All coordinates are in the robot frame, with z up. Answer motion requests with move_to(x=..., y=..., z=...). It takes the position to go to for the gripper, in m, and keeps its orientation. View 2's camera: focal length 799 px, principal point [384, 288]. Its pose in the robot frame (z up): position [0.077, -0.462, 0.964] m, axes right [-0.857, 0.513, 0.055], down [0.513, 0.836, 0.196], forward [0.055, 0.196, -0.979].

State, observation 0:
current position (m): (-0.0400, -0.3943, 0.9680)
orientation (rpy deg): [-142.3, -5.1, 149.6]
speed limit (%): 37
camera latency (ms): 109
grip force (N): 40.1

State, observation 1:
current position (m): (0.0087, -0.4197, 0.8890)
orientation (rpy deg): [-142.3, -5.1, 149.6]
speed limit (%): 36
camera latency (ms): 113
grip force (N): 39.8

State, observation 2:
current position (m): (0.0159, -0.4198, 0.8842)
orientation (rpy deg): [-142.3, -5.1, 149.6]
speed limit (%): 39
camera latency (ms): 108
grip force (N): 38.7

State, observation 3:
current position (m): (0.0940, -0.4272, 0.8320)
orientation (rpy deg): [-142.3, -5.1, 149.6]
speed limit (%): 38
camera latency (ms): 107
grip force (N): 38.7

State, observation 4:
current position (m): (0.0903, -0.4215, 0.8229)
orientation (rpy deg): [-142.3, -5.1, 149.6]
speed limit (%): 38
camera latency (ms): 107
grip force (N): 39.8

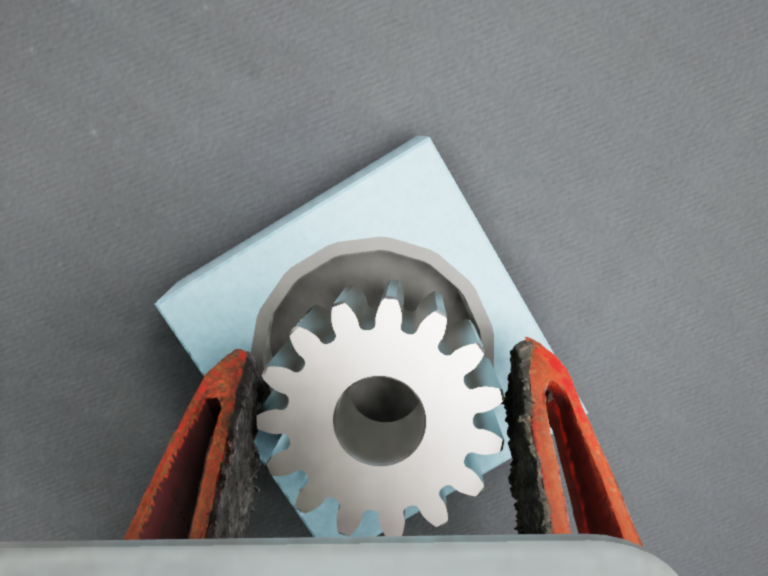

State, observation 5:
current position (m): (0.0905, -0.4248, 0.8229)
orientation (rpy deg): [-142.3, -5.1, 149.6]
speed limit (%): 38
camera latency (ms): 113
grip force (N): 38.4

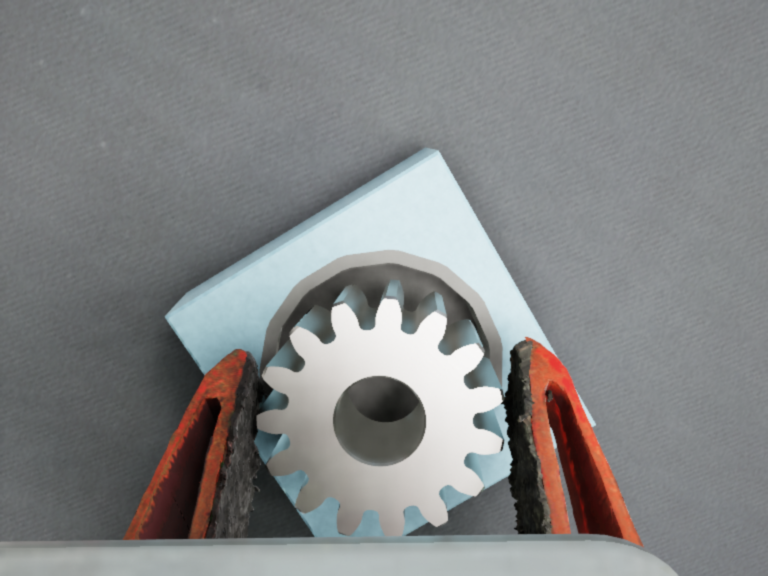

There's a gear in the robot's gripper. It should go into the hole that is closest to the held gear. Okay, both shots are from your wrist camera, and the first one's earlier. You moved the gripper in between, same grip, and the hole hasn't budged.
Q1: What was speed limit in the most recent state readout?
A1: 38%
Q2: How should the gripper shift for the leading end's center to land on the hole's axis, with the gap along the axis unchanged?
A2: move_to(x=0.0901, y=-0.4257, z=0.8229)
